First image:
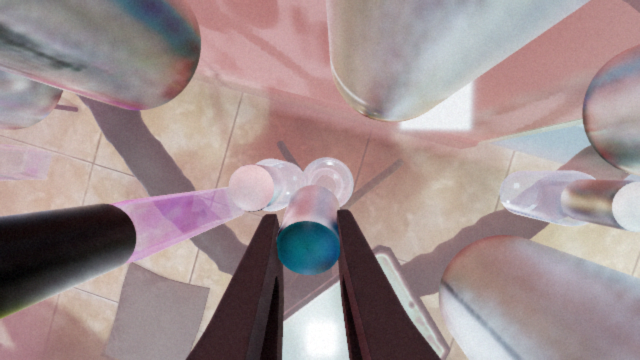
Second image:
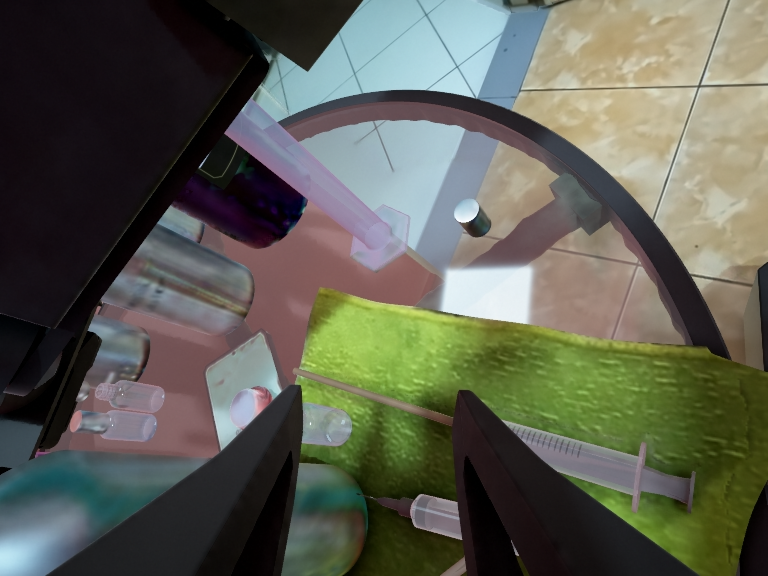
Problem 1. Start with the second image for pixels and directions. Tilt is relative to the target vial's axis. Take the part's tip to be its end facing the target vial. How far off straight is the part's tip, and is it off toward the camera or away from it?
20°, away from the camera

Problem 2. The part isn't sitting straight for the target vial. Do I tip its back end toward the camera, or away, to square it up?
Away

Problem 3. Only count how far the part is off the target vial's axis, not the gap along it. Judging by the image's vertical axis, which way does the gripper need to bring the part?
Up

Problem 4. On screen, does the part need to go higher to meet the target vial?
Yes

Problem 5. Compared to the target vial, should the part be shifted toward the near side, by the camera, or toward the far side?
Toward the far side, 6.4 mm.

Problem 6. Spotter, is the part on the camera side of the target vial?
Yes
